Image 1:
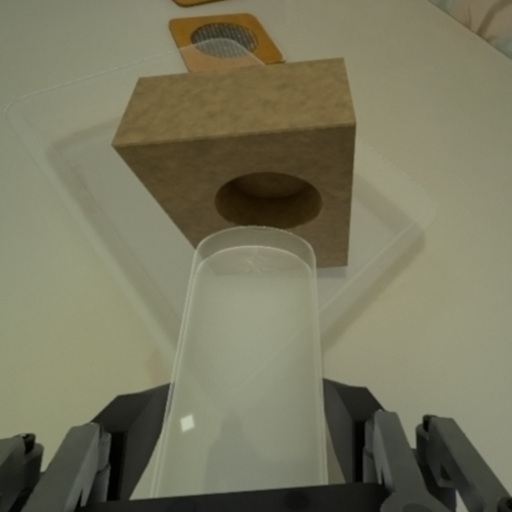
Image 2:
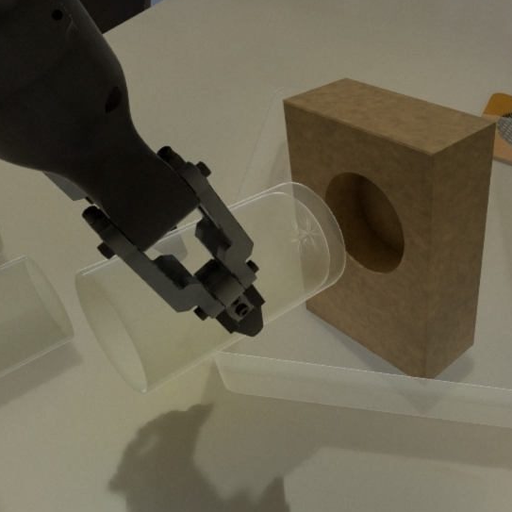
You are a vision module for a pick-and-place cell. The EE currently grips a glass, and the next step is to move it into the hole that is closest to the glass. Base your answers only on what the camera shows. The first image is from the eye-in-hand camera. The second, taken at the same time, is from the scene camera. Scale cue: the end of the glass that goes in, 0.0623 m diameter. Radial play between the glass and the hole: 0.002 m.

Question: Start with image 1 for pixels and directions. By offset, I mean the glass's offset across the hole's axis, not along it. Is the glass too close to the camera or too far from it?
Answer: Too close
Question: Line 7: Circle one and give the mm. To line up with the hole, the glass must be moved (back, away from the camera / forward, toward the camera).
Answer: Back, away from the camera, 8.7 mm
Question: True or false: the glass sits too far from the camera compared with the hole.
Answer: False
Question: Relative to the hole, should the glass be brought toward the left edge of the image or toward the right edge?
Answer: It should be brought toward the right edge.
